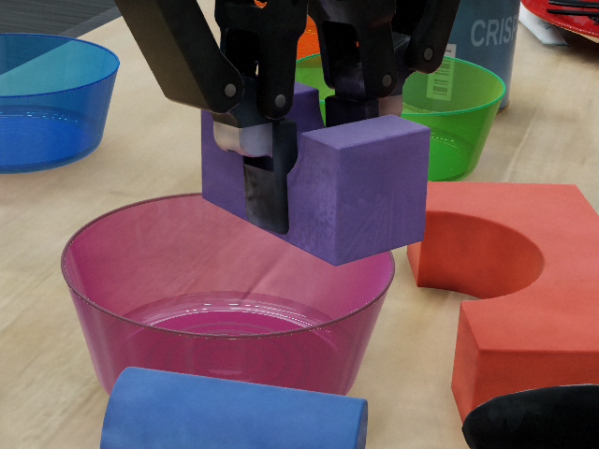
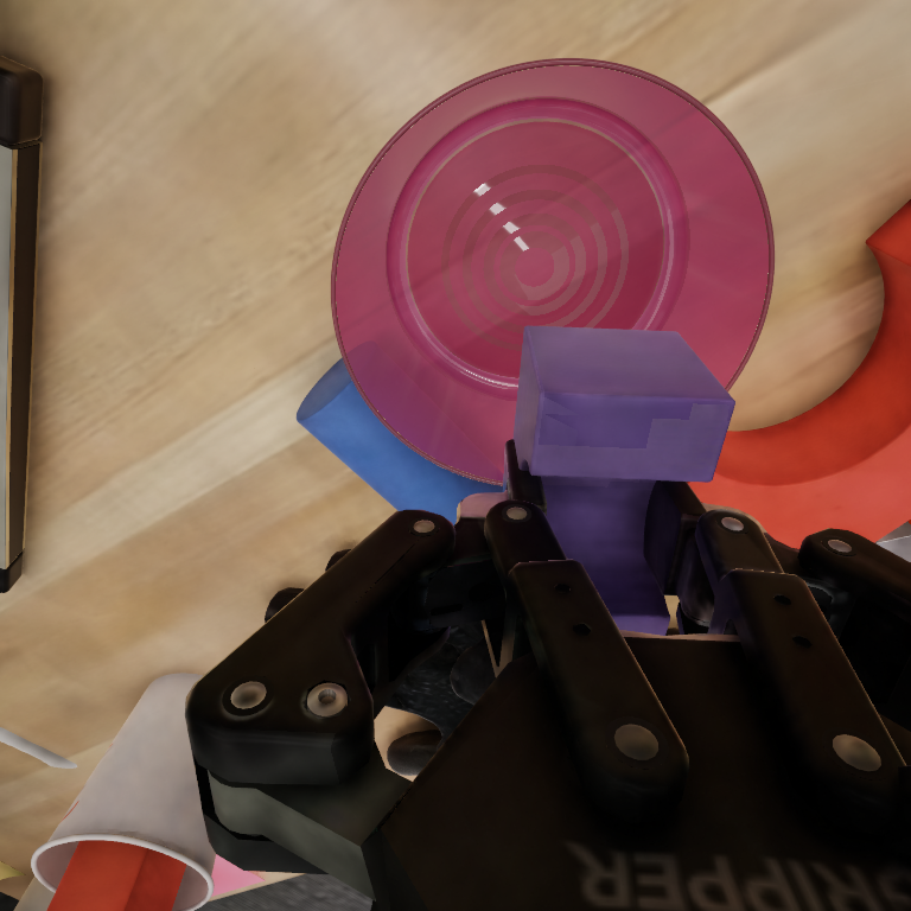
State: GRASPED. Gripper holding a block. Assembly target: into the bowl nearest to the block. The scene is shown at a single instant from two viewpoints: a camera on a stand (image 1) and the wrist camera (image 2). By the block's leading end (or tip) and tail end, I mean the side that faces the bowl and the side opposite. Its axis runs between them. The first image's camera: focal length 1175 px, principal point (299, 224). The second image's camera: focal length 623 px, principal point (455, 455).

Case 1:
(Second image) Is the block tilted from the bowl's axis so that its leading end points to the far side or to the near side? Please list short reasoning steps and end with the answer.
If it were straight, the block would be seen about 36° from end-on
It's seen about 33° from end-on
Its tail end leans 36 - 33 = 3° to the near side, so its leading end points to the far side
Answer: far side

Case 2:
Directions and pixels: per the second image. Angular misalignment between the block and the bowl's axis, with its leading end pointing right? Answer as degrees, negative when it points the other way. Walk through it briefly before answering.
Leading end at (579, 460)
30 mm back along its center line: (599, 528)
If it were straight, that would be at (597, 533)
The difference has a component of 3.0 px right
At about 4.41 px/mm, that's 3.0 / 4.41 = 0.7 mm
Its tail end leans asin(0.7 / 30) = 1° that way, so its leading end points left
Answer: -1

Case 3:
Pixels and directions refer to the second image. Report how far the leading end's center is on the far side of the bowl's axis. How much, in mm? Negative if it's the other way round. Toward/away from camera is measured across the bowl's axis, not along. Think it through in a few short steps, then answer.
The second image: leading end at (579, 460), bowl at (547, 315)
The first image: leading end at (308, 219), bowl at (229, 254)
Let g be the gap along the axis, d the offset away from the second image's camera, and s the offset to the right in the second image
s ≈ -1.6 mm
In the second image it looks 39.6 mm out along the axis: 0.38 g + 0.93 d + 0.01 s = 39.6
In the first image it looks 12.5 mm out along the axis: 0.9 g - 0.25 d + 0.35 s = 12.5
Solving: g = 23.7 mm, d = 32.9 mm
Answer: 32.9
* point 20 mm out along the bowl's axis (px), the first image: (230, 203)
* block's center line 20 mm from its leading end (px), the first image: (309, 162)
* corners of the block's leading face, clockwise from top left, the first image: (200, 198), (286, 178), (425, 241), (334, 268)
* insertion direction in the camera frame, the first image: [-0.04, 0.91, 0.41]
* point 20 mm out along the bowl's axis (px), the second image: (555, 345)
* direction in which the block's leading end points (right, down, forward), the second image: [0.01, -0.52, 0.86]
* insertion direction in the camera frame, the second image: [0.02, -0.56, 0.83]
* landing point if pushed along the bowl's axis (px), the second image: (568, 416)
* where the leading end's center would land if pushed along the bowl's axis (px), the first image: (305, 281)
